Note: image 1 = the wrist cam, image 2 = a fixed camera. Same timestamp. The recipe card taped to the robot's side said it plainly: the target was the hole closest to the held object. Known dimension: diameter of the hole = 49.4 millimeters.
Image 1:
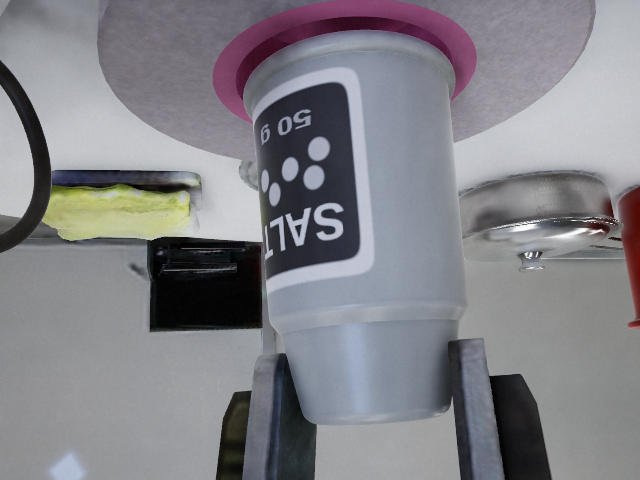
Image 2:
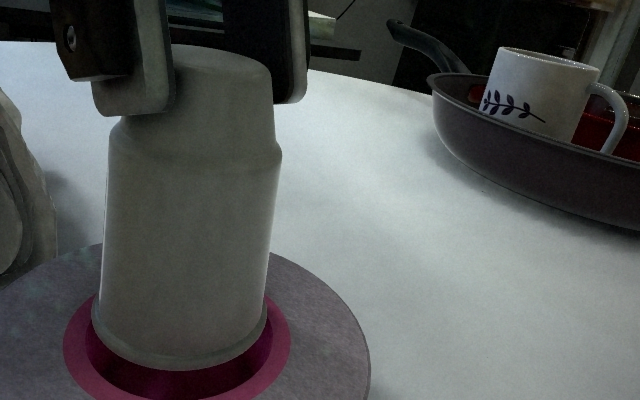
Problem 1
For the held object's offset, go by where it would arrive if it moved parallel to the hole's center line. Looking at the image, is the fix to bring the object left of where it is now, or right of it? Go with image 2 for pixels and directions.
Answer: The fix is to bring it right.
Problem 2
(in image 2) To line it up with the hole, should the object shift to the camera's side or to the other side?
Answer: the camera's side
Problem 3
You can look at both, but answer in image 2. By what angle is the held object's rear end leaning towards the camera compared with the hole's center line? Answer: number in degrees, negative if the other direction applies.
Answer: 0
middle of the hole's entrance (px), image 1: (343, 83)
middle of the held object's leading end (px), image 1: (347, 87)
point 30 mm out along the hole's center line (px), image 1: (353, 208)
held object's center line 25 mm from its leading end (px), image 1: (357, 194)
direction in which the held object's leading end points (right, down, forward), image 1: [-0.07, -0.97, 0.24]
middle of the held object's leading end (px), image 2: (182, 313)
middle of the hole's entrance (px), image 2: (184, 329)
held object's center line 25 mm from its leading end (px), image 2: (190, 235)
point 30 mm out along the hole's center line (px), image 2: (192, 235)
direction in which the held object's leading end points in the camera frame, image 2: [-0.19, 0.89, 0.40]
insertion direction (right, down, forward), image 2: [-0.18, 0.89, 0.41]
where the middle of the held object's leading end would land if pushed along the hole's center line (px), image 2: (182, 321)
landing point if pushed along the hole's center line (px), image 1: (346, 75)
